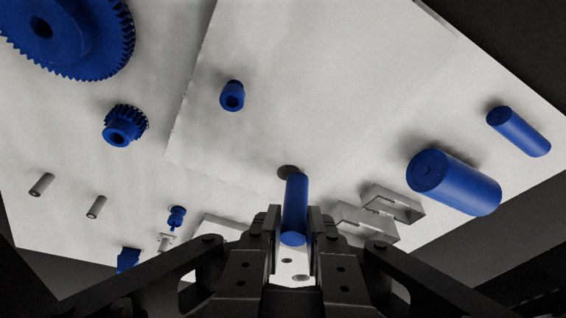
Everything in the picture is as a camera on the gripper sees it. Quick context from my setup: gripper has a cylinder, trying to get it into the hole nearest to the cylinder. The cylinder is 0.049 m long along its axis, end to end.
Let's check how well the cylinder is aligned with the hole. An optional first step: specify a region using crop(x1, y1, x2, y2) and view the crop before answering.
crop(230, 130, 370, 270)
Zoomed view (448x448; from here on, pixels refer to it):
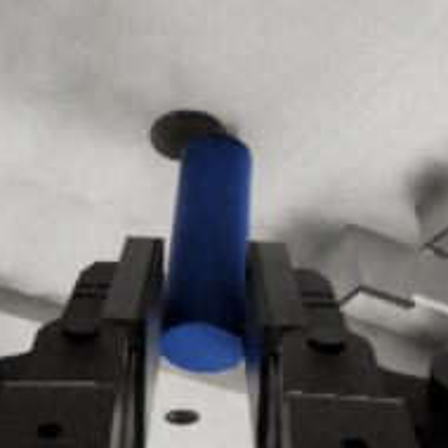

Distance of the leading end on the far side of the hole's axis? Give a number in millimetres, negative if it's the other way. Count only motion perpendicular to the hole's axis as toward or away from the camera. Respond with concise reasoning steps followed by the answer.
Leading end at [216, 157], hole at [187, 136]
Gap along the axis ≈ 2.5 mm
Pushed straight in, it lands at [216, 149]
Its miss has a component of 13.5 px farther from the camera
Scale that way ≈ 3.04 px/mm
Offset = 13.5 / 3.04 = 4.4 mm
So: 4.4

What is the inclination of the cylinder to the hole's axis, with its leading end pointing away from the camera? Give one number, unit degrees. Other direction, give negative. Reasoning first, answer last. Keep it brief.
If it were straight, the cylinder would be seen about 48° from end-on
It's seen about 45° from end-on
Its back end leans 48 - 45 = 3° closer to the camera, so its leading end points farther from the camera
So: 3

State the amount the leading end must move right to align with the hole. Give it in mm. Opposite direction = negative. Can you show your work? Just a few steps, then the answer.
Leading end at [216, 157], hole at [187, 136]
Gap along the axis ≈ 2.5 mm
Pushed straight in, it lands at [216, 149]
Its miss has a component of 28.1 px right
Scale that way ≈ 4.47 px/mm
Offset = 28.1 / 4.47 = 6.3 mm
So: -6.3

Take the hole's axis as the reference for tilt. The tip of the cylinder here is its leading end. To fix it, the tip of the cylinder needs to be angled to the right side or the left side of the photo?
It needs to be angled to the left side.

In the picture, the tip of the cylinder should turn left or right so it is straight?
left
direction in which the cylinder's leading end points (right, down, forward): [0.10, -0.64, 0.76]
